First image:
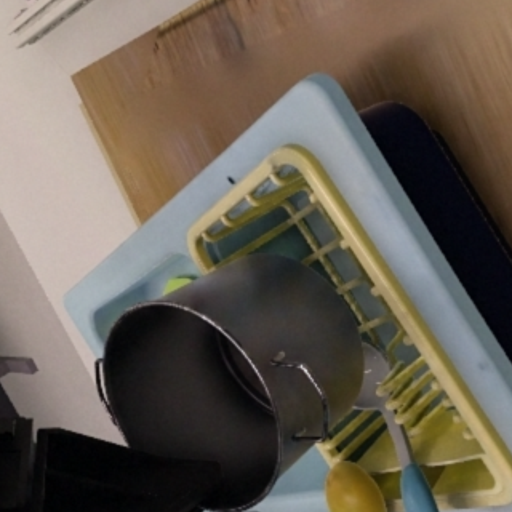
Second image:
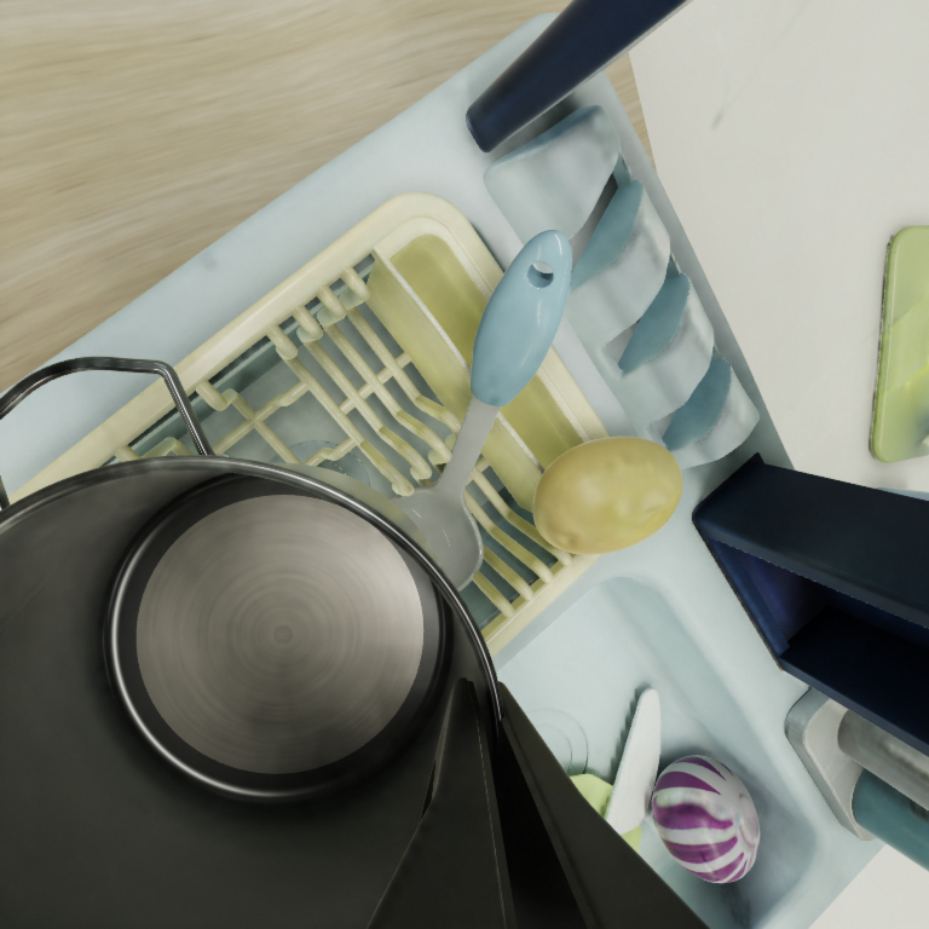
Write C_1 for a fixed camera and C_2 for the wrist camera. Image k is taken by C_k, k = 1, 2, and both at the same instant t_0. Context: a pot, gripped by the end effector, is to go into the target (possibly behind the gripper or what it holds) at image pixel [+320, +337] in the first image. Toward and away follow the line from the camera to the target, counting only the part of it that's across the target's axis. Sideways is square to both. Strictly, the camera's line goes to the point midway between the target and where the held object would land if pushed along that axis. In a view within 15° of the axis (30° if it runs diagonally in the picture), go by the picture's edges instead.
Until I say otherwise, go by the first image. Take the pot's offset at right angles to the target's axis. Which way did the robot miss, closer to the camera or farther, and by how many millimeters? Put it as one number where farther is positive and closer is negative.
+2.5 mm

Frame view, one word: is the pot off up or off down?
up

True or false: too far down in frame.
False

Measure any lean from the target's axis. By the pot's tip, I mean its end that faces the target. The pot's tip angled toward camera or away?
away
